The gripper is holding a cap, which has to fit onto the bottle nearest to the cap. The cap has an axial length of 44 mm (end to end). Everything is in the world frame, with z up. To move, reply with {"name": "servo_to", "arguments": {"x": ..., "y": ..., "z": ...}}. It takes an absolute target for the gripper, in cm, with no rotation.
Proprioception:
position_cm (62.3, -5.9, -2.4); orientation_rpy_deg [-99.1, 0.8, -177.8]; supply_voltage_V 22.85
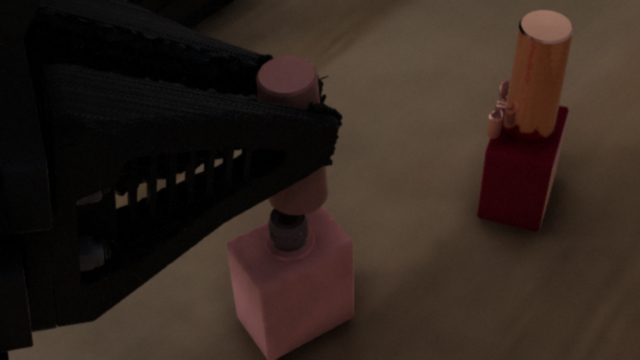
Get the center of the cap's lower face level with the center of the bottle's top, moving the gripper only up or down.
{"name": "servo_to", "arguments": {"x": 62.3, "y": -5.9, "z": -3.0}}
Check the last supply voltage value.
22.85 V
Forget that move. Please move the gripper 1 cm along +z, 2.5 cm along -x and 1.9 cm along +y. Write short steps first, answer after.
Now at (62.3, -5.9, -2.4)
Move by (-2.5, 1.9, 1.0)
x: 62.3 - 2.5 = 59.8
y: -5.9 + 1.9 = -4.0
z: -2.4 + 1.0 = -1.4
=> {"name": "servo_to", "arguments": {"x": 59.8, "y": -4.0, "z": -1.4}}
